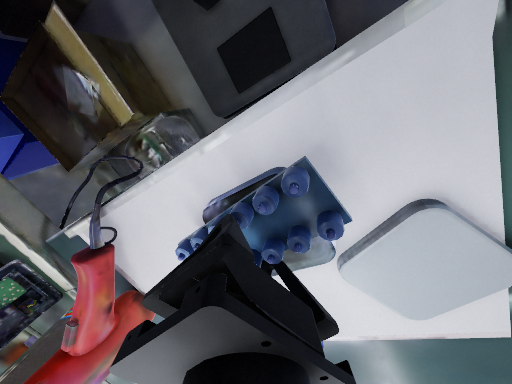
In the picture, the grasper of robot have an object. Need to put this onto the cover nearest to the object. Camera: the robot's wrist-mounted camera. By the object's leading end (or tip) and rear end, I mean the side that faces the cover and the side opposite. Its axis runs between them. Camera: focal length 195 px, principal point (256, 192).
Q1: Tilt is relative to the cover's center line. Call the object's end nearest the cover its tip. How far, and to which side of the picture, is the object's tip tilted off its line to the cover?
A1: 2° to the right
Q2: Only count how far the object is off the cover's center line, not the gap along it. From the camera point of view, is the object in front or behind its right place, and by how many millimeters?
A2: In front, 13.7 mm
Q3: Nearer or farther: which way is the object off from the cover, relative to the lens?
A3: Nearer
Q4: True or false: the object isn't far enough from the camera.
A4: True
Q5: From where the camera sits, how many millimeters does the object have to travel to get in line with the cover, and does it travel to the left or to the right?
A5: 16.4 mm, to the right
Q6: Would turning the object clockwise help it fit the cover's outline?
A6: Yes.
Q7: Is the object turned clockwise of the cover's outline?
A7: No.
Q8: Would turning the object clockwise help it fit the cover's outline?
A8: Yes.
